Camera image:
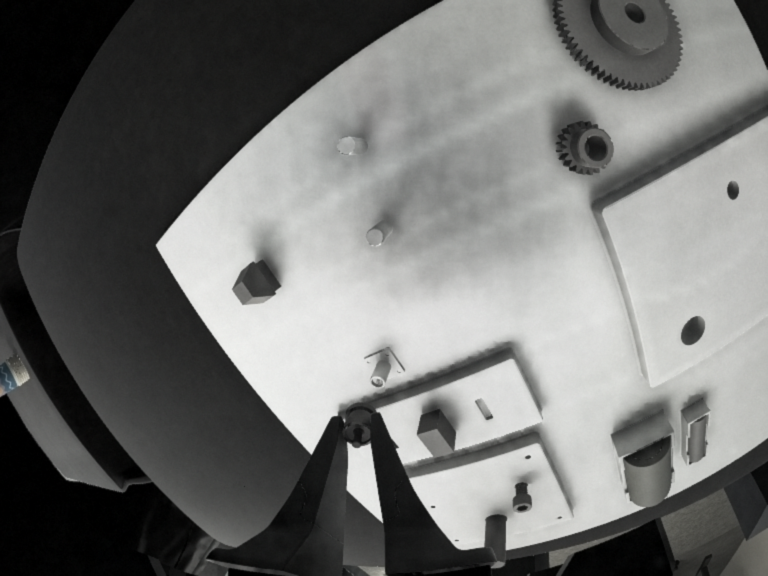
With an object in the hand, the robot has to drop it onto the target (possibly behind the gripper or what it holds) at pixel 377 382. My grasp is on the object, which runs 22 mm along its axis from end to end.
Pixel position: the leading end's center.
(361, 415)
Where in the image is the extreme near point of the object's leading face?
(366, 402)
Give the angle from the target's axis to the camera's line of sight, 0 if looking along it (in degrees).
41°
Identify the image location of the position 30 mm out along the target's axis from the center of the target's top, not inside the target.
(360, 422)
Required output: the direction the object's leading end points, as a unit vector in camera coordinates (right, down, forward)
[0.04, -0.22, 0.97]
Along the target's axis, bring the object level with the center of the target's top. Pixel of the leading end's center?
(375, 382)
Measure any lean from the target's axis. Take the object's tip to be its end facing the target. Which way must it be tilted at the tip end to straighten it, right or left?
right
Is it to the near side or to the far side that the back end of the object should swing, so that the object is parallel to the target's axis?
Far side
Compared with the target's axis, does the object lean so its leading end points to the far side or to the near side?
Far side
